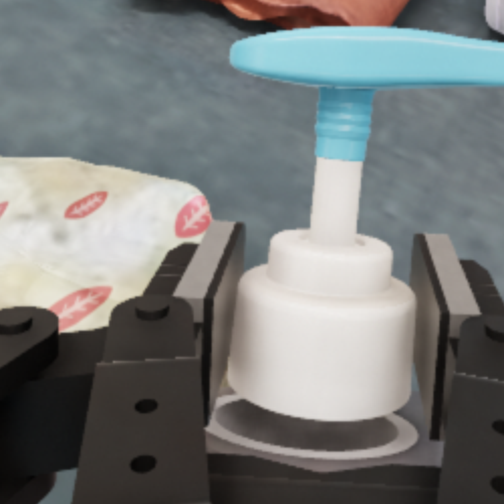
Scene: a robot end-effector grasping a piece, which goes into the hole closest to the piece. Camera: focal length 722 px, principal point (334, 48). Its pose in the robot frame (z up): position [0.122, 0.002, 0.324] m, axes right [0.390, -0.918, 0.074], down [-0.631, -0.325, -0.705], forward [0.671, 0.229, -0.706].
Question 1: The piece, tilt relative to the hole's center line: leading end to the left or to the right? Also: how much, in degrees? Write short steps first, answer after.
Leading end at (318, 380)
50 mm back along its center line: (343, 123)
If it were straight, that would be at (342, 124)
The difference has a component of 0.1 px to the left
At about 4.88 px/mm, that's 0.1 / 4.88 = 0.0 mm
Its rear end leans asin(0.0 / 50) = 0° that way
Answer: 0°

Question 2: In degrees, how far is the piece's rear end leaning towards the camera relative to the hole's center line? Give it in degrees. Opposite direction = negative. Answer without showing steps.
+9

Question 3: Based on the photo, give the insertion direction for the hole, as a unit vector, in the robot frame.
[-0.80, -0.28, -0.53]

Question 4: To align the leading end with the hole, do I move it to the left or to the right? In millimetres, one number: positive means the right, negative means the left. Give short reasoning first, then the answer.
Leading end at (318, 380), hole at (306, 420)
Gap along the axis ≈ 8.4 mm
Pushed straight in, it lands at (314, 427)
Its miss has a component of 8.5 px to the right
Scale that way ≈ 5.14 px/mm
Offset = 8.5 / 5.14 = 1.7 mm
Answer: -1.7

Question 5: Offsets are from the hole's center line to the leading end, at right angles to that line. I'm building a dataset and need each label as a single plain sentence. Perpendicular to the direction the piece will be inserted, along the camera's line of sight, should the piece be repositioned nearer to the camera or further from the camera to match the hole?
It should be repositioned further from the camera.

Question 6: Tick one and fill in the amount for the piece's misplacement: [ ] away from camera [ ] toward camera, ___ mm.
Toward camera, 4.2 mm

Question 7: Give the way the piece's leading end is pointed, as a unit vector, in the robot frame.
[-0.72, -0.25, -0.65]
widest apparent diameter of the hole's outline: 186 px
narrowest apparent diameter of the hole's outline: 52 px
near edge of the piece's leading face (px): (315, 420)
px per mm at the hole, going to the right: 5.1
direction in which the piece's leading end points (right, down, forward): [-0.10, 0.99, -0.08]
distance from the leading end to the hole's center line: 4.5 mm
